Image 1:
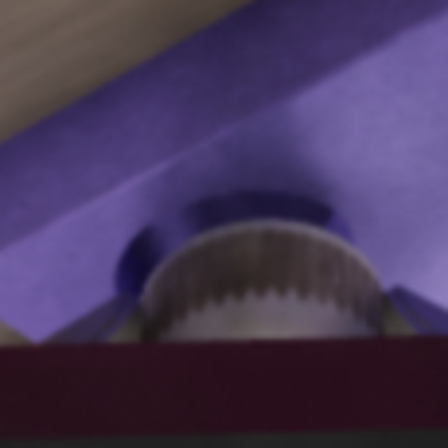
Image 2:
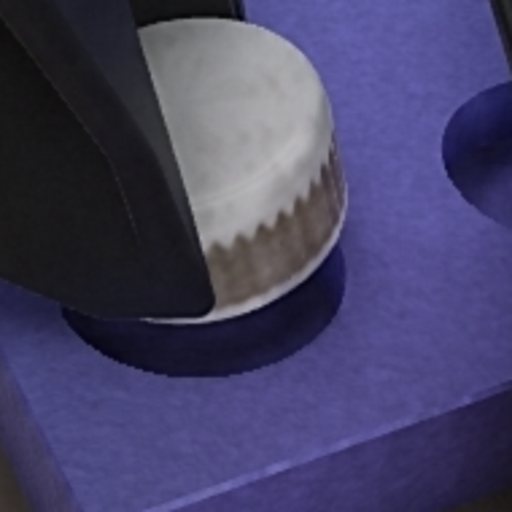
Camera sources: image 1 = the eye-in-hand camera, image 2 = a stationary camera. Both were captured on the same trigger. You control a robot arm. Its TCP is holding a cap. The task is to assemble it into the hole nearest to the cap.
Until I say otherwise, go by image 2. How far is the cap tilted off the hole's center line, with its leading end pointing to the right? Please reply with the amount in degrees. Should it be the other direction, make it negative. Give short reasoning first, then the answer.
Leading end at (203, 213)
10 mm back along its center line: (186, 145)
If it were straight, that would be at (204, 138)
The difference has a component of 17.3 px to the left
At about 9.96 px/mm, that's 17.3 / 9.96 = 1.7 mm
Its back end leans asin(1.7 / 10) = 10° that way, so its leading end points to the right
Answer: 10
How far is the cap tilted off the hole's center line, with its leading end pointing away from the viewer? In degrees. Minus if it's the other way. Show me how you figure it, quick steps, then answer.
If it were straight, the cap would be seen about 49° from end-on
It's seen about 44° from end-on
Its back end leans 49 - 44 = 5° toward the viewer, so its leading end points away from the viewer
Answer: 5
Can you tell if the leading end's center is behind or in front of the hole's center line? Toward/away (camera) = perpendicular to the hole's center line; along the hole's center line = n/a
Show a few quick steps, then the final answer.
Image 2: leading end at (203, 213), hole at (200, 270)
Image 1: leading end at (262, 310), hole at (236, 268)
Let g be the gap along the axis, d the offset away from image 2's camera, and s the offset to the right in image 2
s ≈ 0.4 mm
In image 2 it looks 6.0 mm out along the axis: 0.73 g + 0.69 d = 6.0
In image 1 it looks 2.5 mm across the axis (right is positive): 1.0 d + 0.07 s = 2.5
Solving: g = 5.9 mm, d = 2.5 mm
Answer: Behind
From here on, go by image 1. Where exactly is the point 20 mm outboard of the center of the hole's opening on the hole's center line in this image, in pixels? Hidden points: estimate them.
(259, 432)
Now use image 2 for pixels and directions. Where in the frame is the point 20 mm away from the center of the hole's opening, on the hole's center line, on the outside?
(200, 122)
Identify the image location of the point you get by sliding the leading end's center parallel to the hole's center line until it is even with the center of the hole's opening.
(203, 254)
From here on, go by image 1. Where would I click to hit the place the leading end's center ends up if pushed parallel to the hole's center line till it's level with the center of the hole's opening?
(255, 266)
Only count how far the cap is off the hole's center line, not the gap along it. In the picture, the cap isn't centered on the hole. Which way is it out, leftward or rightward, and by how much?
Rightward, 2.5 mm
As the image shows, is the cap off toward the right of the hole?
Yes
